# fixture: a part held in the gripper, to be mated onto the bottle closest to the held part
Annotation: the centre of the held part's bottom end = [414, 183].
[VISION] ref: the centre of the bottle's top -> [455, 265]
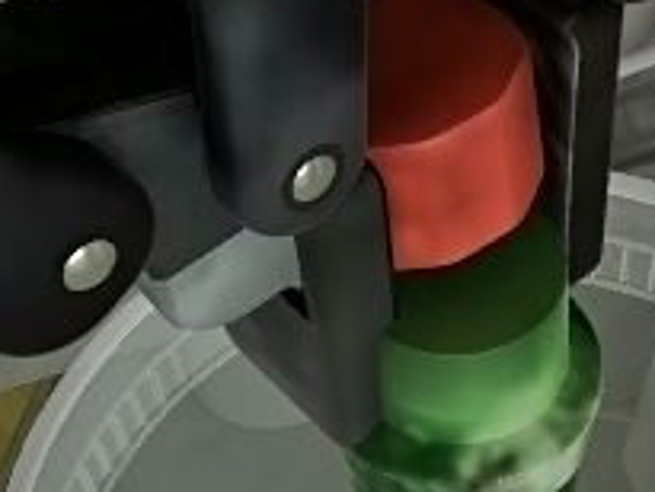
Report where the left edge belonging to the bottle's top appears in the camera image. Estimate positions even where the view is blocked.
[341, 271]
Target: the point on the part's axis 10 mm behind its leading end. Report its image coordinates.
[398, 98]
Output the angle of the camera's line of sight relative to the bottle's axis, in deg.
39
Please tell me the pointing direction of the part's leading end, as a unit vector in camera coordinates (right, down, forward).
[0.16, 0.68, 0.72]
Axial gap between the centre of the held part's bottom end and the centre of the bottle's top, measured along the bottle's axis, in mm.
2.2 mm
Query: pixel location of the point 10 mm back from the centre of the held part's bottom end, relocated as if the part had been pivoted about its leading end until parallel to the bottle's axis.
[409, 105]
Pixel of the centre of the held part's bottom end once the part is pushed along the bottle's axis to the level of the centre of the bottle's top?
[415, 199]
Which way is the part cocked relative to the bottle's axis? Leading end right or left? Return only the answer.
right
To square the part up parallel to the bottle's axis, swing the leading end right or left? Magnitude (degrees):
5° left
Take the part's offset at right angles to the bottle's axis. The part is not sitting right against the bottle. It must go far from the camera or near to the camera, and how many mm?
Near to the camera, by 8.3 mm.
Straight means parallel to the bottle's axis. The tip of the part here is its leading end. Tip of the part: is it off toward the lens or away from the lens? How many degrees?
Toward the lens, 6°
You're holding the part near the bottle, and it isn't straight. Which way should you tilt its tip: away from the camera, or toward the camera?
away
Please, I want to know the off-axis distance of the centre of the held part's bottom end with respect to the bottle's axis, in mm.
8.9
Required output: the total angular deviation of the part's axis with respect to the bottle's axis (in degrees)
8
